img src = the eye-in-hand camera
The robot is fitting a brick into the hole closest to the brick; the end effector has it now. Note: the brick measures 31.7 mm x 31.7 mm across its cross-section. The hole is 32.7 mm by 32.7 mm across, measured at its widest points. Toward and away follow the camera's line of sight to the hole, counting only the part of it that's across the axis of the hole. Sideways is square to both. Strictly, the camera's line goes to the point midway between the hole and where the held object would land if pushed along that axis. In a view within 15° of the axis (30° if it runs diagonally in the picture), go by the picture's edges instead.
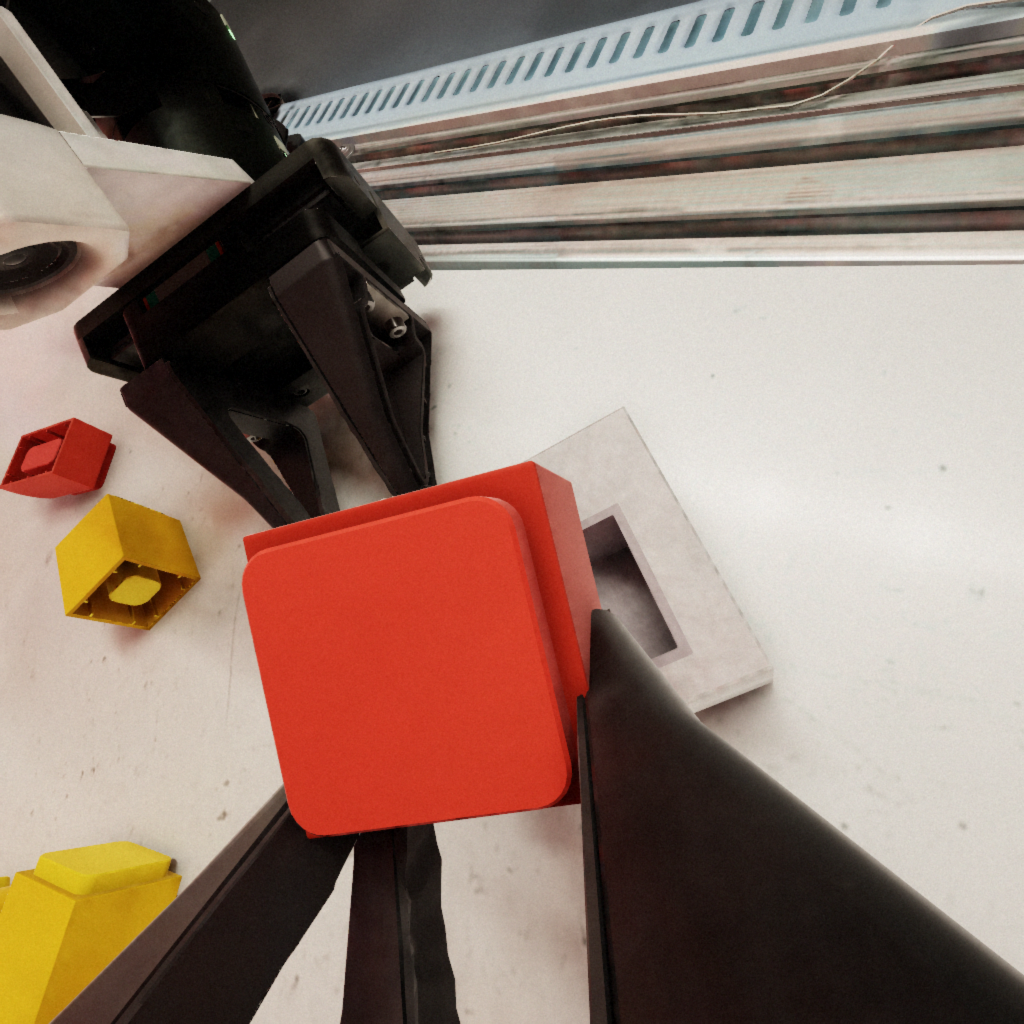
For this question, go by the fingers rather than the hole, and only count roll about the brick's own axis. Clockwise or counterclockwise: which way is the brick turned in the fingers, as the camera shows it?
clockwise
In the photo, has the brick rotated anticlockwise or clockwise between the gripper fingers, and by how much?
It has rotated 12.5° clockwise between the fingers.
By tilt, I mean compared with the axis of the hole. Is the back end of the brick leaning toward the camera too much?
Yes
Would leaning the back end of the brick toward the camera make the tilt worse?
Yes
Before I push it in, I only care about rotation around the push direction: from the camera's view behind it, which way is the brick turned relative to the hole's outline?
Clockwise
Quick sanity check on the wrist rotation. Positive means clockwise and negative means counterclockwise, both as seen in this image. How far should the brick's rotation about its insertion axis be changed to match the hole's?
-13.2°
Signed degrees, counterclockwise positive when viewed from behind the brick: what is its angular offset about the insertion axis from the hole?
-13.2
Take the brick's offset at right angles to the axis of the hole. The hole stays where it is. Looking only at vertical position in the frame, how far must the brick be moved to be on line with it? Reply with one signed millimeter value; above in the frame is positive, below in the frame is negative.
+5.3 mm
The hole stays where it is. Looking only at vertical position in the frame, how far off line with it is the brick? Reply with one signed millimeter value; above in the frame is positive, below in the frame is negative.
-5.3 mm
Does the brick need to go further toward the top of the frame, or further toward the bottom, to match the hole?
Further toward the top
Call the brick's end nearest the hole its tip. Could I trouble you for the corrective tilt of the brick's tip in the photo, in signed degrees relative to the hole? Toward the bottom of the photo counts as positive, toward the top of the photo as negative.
+12.7°
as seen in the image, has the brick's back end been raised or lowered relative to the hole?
it's been lowered.
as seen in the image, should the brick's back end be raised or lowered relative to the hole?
it should be raised.
